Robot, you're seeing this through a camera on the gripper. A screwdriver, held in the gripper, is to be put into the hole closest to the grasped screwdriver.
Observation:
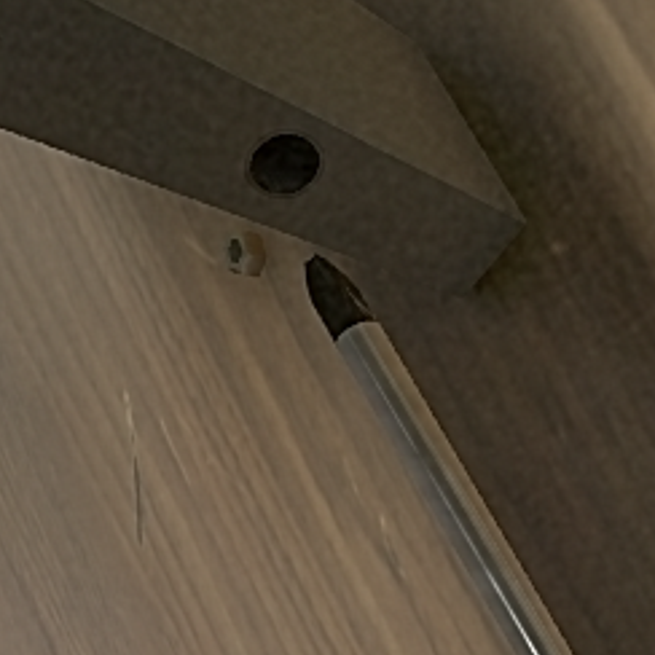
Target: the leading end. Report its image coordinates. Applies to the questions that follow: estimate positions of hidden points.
[314, 260]
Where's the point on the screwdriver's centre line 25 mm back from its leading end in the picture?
[415, 434]
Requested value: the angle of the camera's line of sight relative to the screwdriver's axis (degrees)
59
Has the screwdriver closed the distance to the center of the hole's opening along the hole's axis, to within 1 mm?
no
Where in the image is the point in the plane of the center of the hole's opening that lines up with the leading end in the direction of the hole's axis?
[248, 141]
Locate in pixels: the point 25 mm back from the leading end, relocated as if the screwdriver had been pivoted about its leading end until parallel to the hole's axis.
[404, 422]
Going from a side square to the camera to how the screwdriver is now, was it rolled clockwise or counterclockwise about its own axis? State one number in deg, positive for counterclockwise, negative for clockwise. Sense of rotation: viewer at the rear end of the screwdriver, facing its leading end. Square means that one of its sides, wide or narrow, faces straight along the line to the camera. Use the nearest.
20
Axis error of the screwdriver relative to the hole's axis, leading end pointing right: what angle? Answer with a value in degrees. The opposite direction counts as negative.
-1
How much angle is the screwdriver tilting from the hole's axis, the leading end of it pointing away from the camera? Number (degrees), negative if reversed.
-9
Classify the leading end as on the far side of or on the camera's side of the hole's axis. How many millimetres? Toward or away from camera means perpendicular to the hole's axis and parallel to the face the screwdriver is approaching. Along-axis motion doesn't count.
5.6 mm to the camera's side
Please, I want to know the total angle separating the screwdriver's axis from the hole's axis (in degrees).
9
